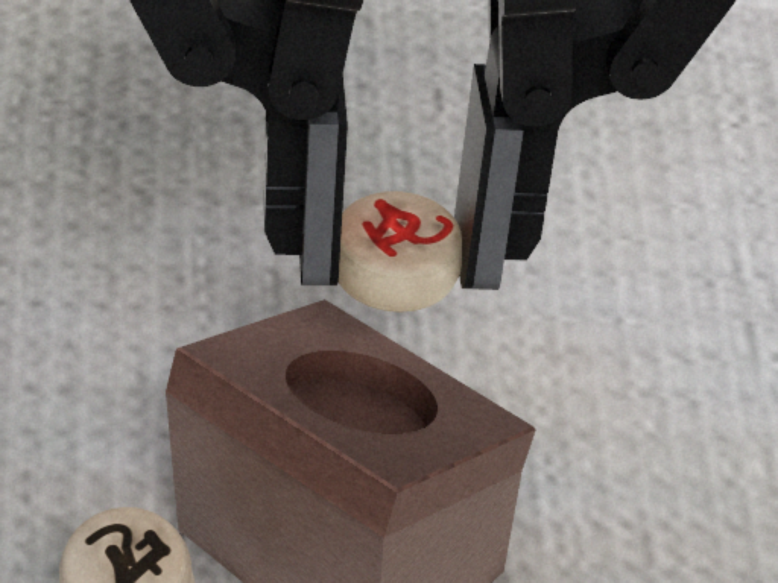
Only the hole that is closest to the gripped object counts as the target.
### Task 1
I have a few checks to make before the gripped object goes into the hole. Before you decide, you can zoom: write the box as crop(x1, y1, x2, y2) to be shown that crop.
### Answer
crop(200, 140, 590, 530)
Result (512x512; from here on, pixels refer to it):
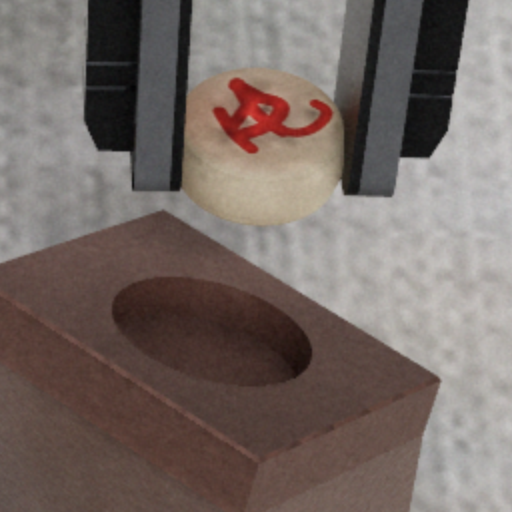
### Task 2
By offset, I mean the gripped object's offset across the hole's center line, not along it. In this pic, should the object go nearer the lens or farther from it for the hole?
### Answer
Nearer
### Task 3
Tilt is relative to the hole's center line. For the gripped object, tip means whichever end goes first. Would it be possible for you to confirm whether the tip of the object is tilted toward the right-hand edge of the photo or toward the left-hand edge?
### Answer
It is tilted toward the right-hand edge.
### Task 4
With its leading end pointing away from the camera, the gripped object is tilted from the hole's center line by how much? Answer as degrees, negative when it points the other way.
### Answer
18
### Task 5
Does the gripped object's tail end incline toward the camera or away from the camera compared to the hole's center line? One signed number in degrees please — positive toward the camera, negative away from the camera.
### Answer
18
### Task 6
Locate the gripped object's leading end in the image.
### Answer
[255, 174]
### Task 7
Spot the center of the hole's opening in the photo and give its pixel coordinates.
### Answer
[212, 329]
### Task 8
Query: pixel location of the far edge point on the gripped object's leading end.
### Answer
[267, 121]
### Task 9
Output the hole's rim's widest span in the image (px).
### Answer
207 px
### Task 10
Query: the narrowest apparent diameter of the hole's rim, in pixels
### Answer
97 px
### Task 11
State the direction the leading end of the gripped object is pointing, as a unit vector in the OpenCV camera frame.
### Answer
[-0.08, 0.73, 0.68]
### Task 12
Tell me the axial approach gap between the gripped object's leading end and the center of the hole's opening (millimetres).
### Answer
24.8 mm
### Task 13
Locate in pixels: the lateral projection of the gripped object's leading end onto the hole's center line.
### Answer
[254, 183]
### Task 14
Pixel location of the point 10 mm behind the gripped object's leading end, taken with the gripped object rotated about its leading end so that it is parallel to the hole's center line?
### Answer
[272, 113]
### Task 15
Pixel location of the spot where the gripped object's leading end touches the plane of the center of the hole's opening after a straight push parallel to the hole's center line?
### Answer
[213, 320]
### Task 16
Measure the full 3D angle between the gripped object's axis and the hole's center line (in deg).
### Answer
19°
